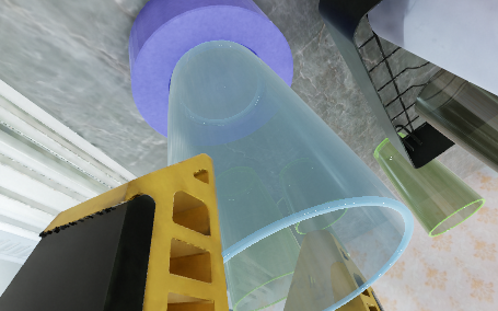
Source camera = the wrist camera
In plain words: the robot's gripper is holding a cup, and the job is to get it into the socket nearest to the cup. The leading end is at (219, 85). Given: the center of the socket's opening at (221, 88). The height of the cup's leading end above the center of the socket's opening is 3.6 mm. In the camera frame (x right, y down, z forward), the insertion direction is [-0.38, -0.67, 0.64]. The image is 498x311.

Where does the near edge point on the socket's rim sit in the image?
(201, 45)

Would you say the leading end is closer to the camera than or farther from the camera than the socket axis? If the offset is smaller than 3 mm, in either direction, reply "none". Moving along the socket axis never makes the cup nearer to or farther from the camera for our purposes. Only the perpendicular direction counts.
closer

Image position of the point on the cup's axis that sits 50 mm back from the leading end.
(237, 127)

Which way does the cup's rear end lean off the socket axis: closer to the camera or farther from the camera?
closer

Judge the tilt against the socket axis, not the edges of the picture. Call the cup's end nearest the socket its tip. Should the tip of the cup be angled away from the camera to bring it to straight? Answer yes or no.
no

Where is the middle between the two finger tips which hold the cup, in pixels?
(268, 201)

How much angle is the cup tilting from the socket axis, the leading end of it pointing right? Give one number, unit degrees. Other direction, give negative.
1

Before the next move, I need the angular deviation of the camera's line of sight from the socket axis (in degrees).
37 degrees

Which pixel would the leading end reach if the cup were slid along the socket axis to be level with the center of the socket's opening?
(218, 82)

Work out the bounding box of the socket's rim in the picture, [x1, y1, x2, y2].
[168, 41, 267, 126]

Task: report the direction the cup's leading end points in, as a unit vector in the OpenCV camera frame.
[-0.34, -0.60, 0.72]
